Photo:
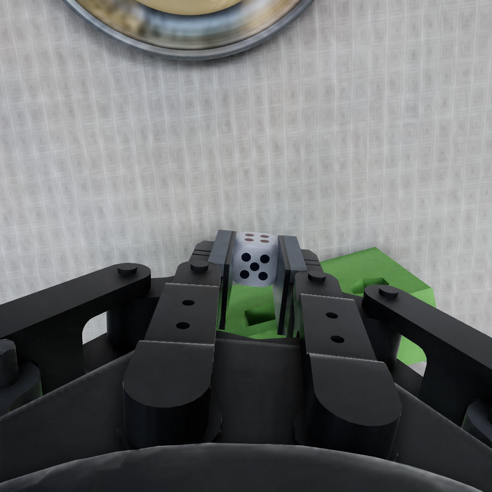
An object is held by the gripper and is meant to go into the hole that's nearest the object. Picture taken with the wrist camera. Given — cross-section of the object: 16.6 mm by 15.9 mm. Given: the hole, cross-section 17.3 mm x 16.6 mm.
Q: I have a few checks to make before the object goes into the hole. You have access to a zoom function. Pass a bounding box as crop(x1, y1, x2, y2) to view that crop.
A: crop(200, 220, 350, 370)
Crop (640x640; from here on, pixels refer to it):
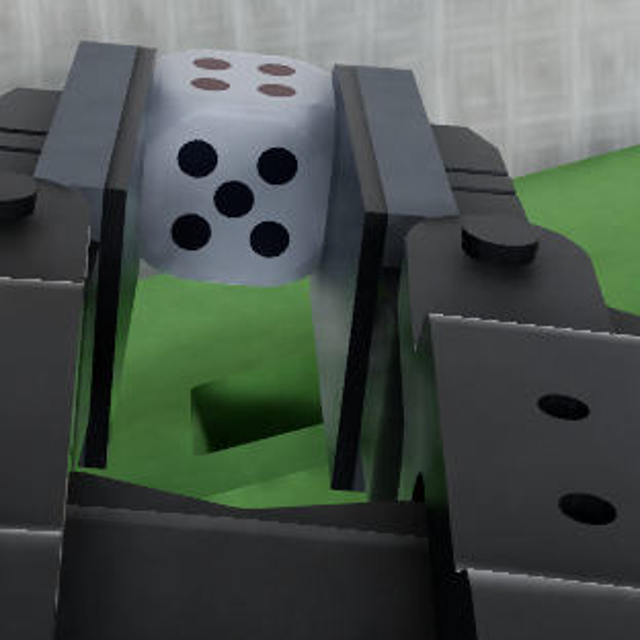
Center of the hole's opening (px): [279, 397]
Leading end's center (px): [226, 250]
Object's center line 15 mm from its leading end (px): [242, 94]
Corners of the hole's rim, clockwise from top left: [189, 387], [357, 341], [377, 408], [192, 458]
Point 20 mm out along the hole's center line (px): [223, 202]
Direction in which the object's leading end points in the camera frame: [-0.08, 0.94, 0.33]
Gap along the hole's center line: 16.5 mm
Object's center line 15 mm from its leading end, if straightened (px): [181, 95]
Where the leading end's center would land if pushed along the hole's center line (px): [274, 414]
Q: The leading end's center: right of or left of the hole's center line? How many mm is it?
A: Left, 0.9 mm
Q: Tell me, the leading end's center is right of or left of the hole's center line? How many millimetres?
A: Left, 0.9 mm
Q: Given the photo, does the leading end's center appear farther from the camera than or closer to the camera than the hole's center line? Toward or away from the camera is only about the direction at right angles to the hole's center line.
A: Closer
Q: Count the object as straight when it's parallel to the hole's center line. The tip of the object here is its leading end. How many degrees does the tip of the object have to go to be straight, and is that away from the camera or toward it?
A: 7°, toward the camera
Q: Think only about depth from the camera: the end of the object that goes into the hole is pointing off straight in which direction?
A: Away from the camera
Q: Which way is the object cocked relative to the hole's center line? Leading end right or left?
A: Left
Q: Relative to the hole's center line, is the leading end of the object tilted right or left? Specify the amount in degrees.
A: Left, 20 deg
